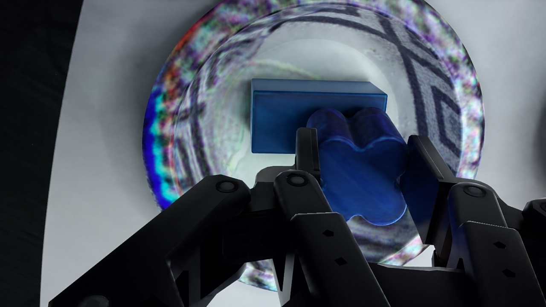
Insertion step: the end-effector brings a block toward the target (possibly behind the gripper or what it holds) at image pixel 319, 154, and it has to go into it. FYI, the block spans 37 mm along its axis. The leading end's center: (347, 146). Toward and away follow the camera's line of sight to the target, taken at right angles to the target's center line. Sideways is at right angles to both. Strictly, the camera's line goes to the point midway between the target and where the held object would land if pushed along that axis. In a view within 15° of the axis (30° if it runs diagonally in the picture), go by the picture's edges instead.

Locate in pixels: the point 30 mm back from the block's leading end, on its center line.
(356, 176)

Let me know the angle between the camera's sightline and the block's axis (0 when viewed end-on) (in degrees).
23°

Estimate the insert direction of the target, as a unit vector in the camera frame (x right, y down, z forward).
[-0.07, -0.34, 0.94]

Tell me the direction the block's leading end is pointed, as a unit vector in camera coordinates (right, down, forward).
[0.03, -0.38, 0.92]

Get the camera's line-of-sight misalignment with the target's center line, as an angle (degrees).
22°

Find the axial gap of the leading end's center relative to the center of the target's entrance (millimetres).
2.7 mm

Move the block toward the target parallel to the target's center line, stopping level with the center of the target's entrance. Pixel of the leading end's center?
(346, 144)

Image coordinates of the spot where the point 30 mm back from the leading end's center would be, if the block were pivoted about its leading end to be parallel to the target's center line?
(364, 173)

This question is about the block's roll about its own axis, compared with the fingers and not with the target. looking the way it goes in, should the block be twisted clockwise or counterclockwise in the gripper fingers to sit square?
clockwise

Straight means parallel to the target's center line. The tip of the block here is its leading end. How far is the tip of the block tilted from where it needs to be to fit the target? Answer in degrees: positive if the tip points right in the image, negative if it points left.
+6°

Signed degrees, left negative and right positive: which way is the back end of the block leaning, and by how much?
-6°

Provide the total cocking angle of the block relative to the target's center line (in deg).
6°
